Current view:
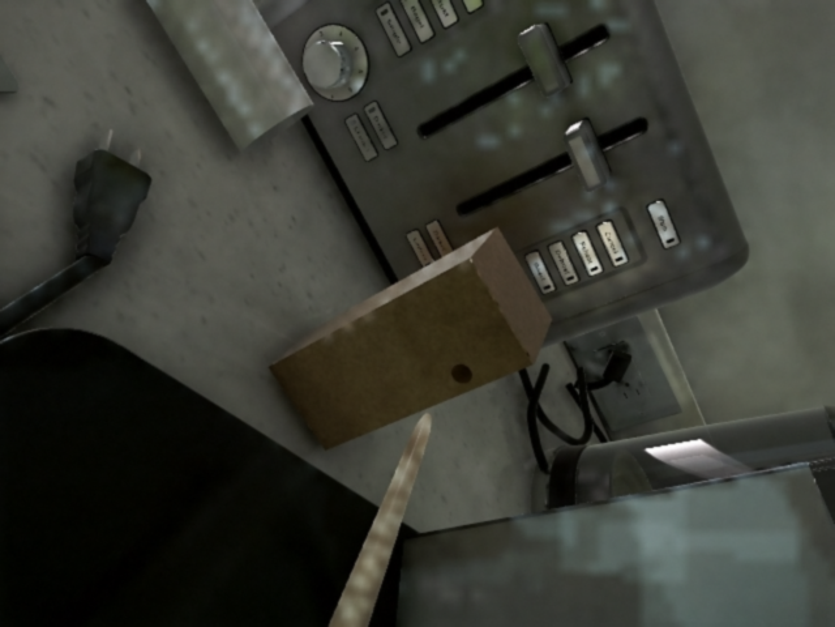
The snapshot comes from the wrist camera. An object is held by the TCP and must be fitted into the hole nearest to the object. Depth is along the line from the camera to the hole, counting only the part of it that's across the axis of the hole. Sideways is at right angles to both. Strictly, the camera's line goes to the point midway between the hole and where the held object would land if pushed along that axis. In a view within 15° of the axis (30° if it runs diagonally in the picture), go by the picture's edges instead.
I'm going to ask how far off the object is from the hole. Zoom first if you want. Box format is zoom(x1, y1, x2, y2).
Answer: zoom(360, 340, 500, 480)
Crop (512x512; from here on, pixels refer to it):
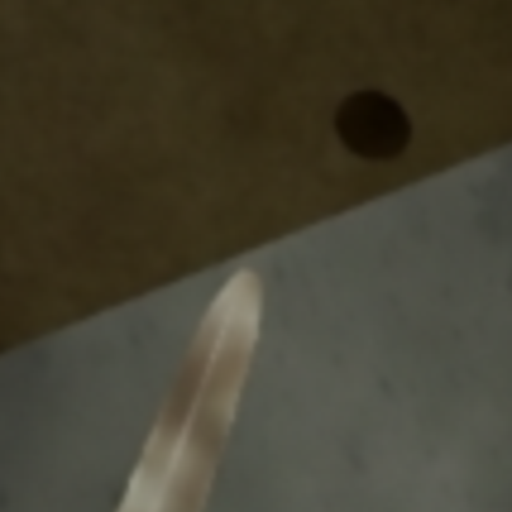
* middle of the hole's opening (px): (372, 125)
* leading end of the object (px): (247, 281)
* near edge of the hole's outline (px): (390, 96)
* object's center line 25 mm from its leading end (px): (213, 371)
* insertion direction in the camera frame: [0.34, -0.38, 0.86]

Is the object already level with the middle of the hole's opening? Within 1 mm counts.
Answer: no
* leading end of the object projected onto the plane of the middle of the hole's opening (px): (337, 136)

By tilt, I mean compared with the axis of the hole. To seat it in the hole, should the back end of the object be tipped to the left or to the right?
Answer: left

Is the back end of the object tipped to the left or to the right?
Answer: right

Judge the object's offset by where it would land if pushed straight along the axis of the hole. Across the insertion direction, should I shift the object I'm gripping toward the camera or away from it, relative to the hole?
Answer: I should shift it toward the camera.

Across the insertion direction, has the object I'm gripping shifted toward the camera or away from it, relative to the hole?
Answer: It has shifted away from the camera.

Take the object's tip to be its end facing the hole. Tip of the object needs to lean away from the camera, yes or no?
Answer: No
